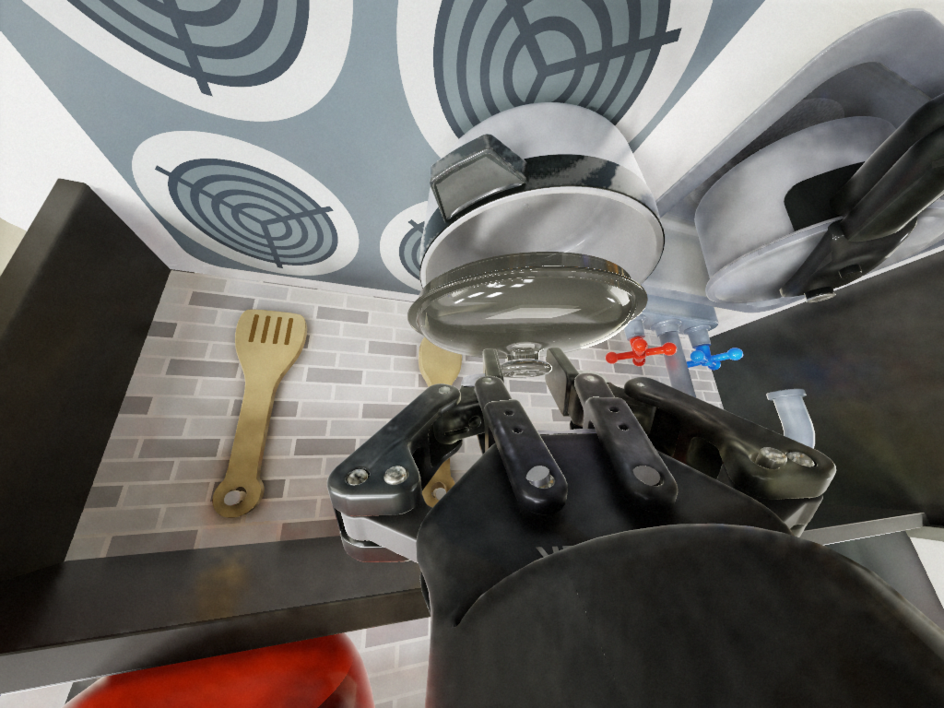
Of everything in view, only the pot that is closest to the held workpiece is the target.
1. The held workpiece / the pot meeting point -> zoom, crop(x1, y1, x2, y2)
crop(250, 20, 700, 470)
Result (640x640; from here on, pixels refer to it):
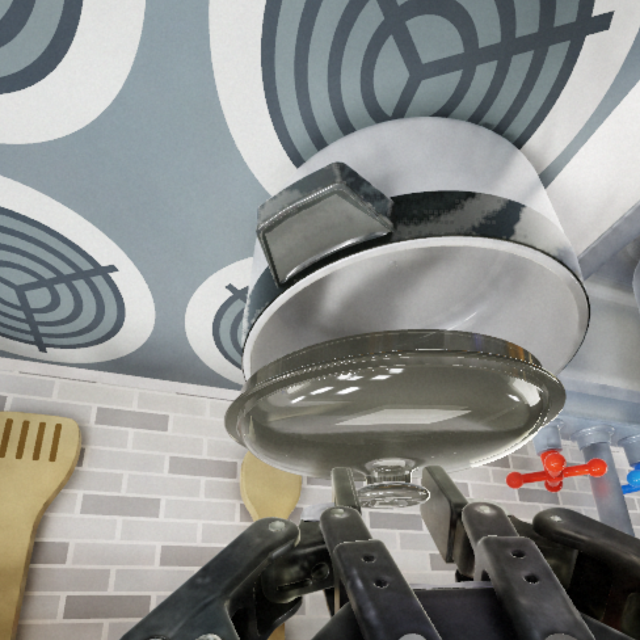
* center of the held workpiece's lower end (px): (383, 404)
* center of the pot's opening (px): (404, 373)
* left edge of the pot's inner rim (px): (259, 393)
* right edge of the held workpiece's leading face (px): (538, 389)
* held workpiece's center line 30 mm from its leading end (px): (388, 479)
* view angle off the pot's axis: 58 deg
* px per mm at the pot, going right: 2.7
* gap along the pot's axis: 10.0 mm
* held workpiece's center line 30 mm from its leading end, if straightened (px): (390, 477)
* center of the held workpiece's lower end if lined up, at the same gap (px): (407, 396)
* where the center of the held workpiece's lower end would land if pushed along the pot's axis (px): (381, 382)
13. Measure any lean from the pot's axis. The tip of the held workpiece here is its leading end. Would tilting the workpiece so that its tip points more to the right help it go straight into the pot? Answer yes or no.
no
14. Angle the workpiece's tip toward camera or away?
away
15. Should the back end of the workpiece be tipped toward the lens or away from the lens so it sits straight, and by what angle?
Toward the lens, 7°
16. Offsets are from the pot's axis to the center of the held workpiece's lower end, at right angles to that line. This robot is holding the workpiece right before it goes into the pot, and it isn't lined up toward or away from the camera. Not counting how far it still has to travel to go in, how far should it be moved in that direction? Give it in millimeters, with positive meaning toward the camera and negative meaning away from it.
+4.6 mm
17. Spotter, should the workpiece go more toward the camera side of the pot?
Yes
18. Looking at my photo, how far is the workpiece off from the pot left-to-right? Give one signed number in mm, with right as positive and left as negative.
-9.1 mm
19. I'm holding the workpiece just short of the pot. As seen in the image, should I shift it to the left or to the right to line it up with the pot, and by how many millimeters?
To the right, 9.1 mm
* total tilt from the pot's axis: 7 deg
